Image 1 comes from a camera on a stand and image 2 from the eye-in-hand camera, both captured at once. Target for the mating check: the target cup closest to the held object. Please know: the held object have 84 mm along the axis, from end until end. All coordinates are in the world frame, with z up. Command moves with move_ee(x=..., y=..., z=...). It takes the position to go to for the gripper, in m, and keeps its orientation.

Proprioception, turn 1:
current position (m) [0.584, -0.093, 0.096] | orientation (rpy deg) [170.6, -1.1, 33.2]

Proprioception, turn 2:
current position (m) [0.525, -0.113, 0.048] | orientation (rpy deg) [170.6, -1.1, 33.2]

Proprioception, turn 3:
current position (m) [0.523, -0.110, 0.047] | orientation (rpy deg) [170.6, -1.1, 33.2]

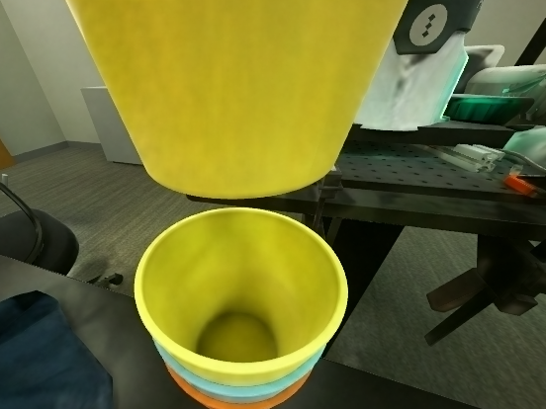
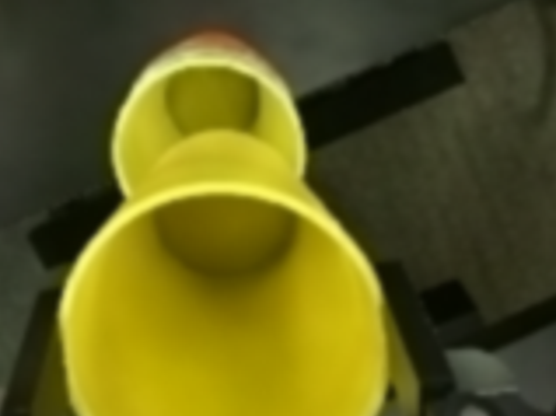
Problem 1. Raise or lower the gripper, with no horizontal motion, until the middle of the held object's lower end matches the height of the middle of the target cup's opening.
move_ee(x=0.523, y=-0.110, z=0.010)
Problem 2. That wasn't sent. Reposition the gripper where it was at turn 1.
move_ee(x=0.584, y=-0.093, z=0.096)
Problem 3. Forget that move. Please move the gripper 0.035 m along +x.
move_ee(x=0.558, y=-0.110, z=0.047)
